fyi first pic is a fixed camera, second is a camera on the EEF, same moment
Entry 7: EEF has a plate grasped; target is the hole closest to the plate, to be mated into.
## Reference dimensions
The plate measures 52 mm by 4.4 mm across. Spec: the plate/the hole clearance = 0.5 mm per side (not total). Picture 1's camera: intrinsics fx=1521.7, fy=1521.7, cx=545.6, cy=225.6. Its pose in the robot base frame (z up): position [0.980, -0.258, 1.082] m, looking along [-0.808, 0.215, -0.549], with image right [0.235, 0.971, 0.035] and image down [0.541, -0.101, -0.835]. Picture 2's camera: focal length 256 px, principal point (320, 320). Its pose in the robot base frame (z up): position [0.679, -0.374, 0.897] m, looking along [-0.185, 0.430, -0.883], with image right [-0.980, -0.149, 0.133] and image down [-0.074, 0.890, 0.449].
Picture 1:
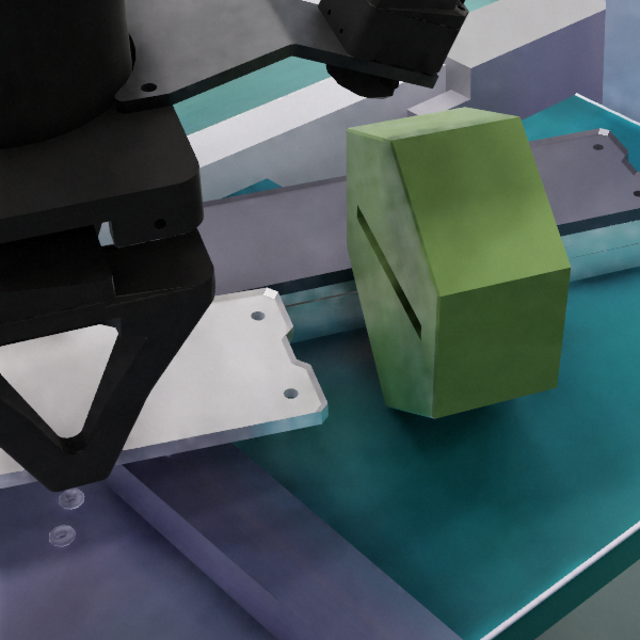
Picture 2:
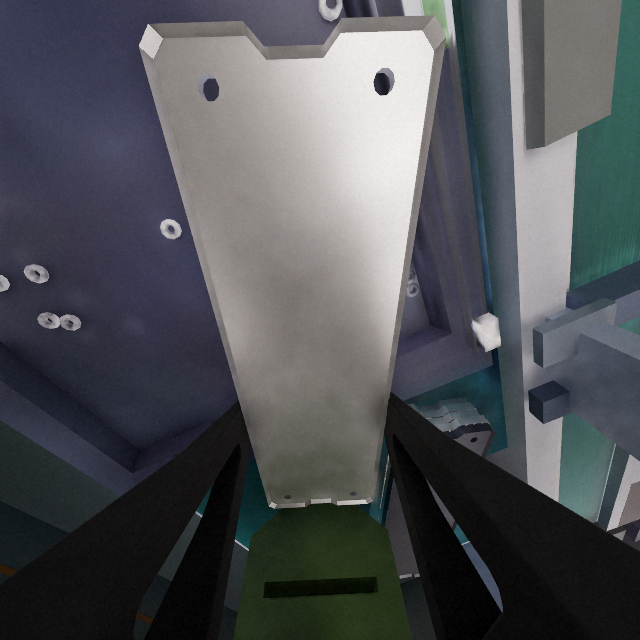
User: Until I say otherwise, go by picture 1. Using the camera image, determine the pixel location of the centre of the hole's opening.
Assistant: (387, 269)
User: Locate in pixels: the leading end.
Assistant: (302, 351)
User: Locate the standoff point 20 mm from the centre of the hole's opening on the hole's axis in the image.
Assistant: (315, 285)
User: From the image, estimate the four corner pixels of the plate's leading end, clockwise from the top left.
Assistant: (277, 287), (330, 406), (329, 418), (276, 299)
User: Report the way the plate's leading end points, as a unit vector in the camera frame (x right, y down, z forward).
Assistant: [0.90, -0.14, 0.40]
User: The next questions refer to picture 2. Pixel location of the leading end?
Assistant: (321, 501)
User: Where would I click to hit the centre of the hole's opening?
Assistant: (320, 587)
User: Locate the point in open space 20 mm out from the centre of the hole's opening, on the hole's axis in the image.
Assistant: (319, 567)
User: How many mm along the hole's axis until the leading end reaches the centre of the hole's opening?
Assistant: 23.6 mm
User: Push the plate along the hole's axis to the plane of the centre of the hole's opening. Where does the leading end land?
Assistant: (322, 525)
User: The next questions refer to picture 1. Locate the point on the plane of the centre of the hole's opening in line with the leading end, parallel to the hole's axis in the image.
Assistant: (384, 332)
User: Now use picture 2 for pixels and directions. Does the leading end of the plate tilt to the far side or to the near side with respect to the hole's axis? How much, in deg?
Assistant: 4° to the far side
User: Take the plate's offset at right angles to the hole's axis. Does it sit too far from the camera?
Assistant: Yes.
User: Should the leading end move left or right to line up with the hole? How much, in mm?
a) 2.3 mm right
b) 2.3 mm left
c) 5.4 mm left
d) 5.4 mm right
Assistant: b
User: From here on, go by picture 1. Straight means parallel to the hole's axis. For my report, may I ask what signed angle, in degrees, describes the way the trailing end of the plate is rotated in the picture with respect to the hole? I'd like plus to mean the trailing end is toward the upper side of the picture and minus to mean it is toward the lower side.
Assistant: +3°
